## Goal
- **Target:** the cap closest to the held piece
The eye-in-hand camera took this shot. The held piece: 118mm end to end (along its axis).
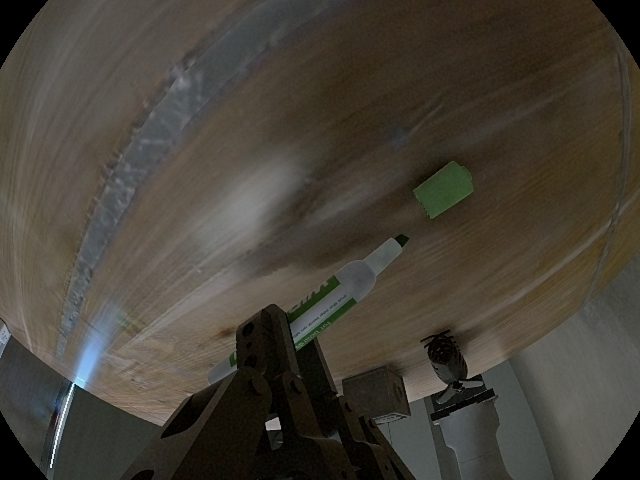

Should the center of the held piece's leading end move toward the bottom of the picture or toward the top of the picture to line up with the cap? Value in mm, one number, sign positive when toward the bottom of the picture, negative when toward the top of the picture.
-8.0
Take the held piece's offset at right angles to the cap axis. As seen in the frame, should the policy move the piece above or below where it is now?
Above
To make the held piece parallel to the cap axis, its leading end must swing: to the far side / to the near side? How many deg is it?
near side, 20 degrees
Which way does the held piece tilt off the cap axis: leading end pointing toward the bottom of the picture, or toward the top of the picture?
up
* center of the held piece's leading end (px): [408, 235]
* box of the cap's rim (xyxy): [413, 192, 430, 217]
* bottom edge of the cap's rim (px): [430, 217]
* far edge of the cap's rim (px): [421, 205]
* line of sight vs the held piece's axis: 74 degrees
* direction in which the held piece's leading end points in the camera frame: [0.77, -0.64, 0.00]
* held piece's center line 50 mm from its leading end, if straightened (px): [323, 290]
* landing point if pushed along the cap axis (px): [432, 219]
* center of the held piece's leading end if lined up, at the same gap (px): [399, 221]
